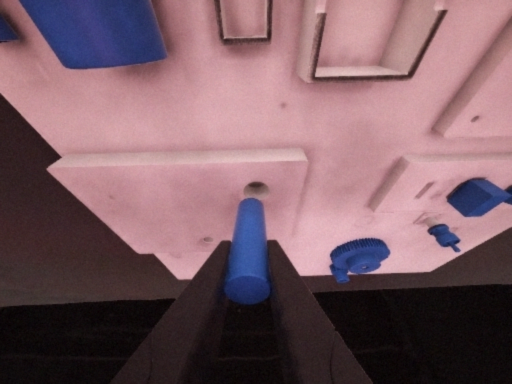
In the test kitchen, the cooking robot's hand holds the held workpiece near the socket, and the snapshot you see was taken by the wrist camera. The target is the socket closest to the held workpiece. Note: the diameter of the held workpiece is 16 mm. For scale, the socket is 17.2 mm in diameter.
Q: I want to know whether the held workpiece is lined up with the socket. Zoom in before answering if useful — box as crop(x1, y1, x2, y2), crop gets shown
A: crop(130, 90, 340, 300)
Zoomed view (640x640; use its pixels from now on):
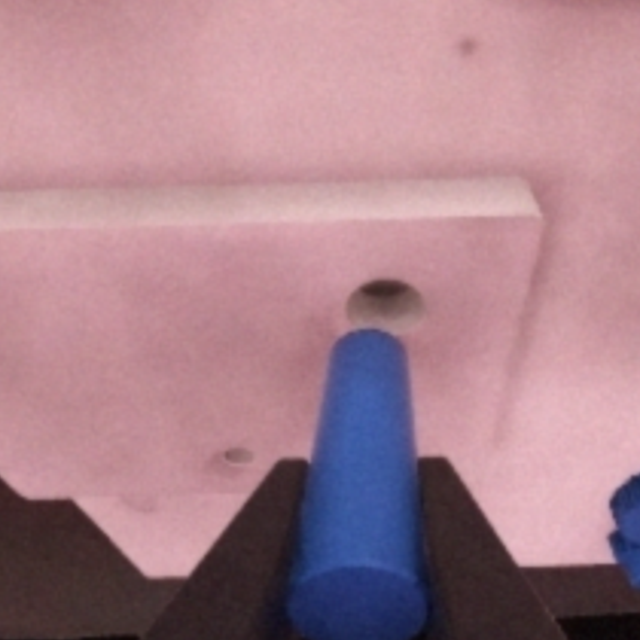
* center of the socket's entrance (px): [385, 310]
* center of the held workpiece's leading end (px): [368, 363]
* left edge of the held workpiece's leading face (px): [327, 363]
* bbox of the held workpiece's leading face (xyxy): [328, 327, 409, 396]
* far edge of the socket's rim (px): [385, 337]
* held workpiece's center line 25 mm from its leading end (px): [365, 451]
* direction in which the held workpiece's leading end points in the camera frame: [-0.01, -0.45, 0.89]
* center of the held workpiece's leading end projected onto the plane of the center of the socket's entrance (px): [368, 309]
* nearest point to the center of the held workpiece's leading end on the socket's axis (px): [387, 363]
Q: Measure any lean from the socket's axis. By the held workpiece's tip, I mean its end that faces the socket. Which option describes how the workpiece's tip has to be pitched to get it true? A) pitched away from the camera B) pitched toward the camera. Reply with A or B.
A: B
